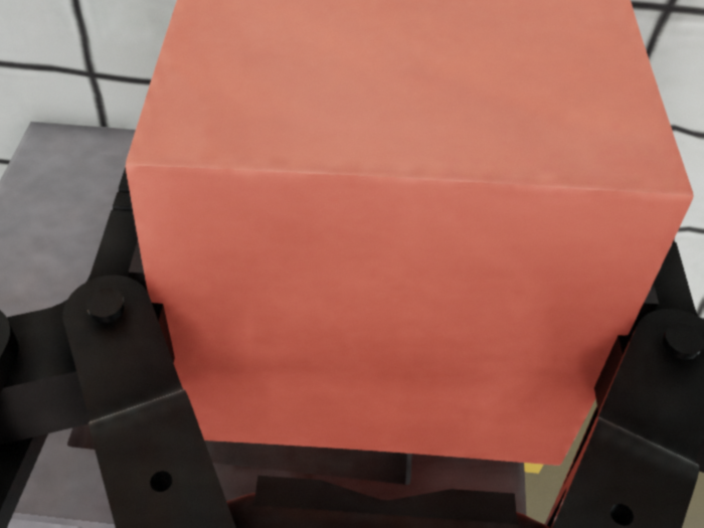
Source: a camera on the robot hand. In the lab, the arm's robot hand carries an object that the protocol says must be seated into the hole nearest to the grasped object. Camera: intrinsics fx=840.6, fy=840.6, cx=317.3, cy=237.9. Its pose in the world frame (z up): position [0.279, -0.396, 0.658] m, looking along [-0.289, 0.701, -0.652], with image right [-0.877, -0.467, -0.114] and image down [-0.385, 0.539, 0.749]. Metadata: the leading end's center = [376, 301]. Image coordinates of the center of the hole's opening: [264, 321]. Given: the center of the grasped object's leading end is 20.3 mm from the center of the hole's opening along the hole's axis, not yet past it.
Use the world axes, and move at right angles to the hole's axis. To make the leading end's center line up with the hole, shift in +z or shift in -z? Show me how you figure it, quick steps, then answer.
Move right ≈ -24.7 mm, along [-0.87, -0.48, -0.13]
Move away from the camera ≈ 9.9 mm, along [0.11, 0.06, -0.99]
z: -24.7 × -0.13 + 9.9 × -0.99 = -6.6 mm
Final answer: -z

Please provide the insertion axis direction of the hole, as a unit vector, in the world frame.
[-0.48, 0.88, 0.00]

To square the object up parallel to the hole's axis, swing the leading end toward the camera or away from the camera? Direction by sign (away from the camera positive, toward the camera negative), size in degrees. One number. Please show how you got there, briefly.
If it were straight, the object would be seen about 37° from end-on
It's seen about 38° from end-on
Its tail end leans 38 - 37 = 1° away from the camera, so its leading end points toward the camera
Final answer: 1

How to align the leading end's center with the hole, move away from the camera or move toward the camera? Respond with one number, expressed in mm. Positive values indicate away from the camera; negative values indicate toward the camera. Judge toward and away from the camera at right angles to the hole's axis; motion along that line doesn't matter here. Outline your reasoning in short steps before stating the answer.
Leading end at [376, 301], hole at [264, 321]
Gap along the axis ≈ 20.3 mm
Pushed straight in, it lands at [372, 355]
Its miss has a component of 35.6 px toward the camera
Scale that way ≈ 3.61 px/mm
Offset = 35.6 / 3.61 = 9.9 mm
Final answer: 9.9

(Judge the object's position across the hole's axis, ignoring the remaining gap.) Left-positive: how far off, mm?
-24.7 mm

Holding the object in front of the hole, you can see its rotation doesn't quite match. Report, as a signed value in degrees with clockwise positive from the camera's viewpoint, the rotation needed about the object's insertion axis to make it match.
+3 degrees

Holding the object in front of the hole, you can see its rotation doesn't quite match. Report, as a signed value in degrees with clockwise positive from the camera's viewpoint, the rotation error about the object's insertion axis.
-3 degrees

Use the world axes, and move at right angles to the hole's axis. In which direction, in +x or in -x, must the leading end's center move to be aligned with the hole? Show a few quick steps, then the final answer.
Move right ≈ -24.7 mm, along [-0.87, -0.48, -0.13]
Move away from the camera ≈ 9.9 mm, along [0.11, 0.06, -0.99]
x: -24.7 × -0.87 + 9.9 × 0.11 = 22.6 mm
Final answer: +x

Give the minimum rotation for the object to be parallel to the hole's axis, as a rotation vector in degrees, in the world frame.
[-1, -1, 1]

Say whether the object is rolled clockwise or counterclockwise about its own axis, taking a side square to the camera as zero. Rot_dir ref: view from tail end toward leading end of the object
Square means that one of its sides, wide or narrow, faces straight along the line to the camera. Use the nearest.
counterclockwise

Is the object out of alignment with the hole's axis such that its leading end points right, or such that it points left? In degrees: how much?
left, 1°

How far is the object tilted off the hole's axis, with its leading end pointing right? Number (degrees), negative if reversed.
-1

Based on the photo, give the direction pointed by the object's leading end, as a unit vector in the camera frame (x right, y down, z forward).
[0.00, 0.67, 0.74]

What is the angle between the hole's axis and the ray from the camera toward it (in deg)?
36°

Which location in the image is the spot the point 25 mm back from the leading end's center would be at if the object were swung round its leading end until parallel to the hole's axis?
[381, 220]
